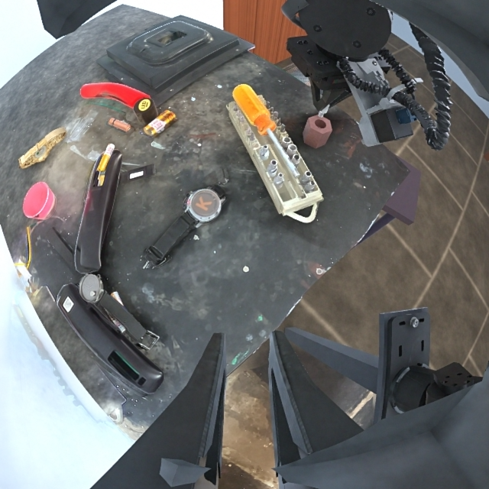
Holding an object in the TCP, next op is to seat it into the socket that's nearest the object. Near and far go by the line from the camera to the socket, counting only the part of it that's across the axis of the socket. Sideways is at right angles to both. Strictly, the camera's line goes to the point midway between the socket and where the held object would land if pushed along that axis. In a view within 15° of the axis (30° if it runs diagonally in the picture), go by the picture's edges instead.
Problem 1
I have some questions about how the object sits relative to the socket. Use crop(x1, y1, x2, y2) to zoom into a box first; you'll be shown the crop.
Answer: crop(270, 80, 370, 180)
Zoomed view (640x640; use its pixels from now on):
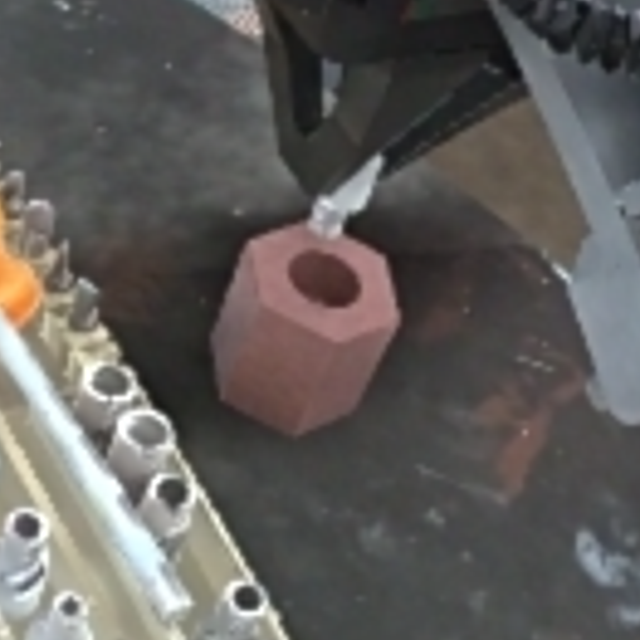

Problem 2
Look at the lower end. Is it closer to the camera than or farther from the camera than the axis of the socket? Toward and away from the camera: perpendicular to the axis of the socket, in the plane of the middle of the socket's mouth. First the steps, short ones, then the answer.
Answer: Lower end at (324, 226), socket at (324, 278)
Gap along the axis ≈ 11.6 mm
Pushed straight in, it lands at (310, 259)
Its miss has a component of 11.4 px farther from the camera
Scale that way ≈ 2.99 px/mm
Offset = 11.4 / 2.99 = 3.8 mm
=> Farther

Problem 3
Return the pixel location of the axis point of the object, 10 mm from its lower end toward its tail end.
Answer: (336, 196)

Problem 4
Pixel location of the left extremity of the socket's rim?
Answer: (288, 262)

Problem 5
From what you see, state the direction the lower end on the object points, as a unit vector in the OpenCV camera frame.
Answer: [-0.02, 0.22, 0.98]
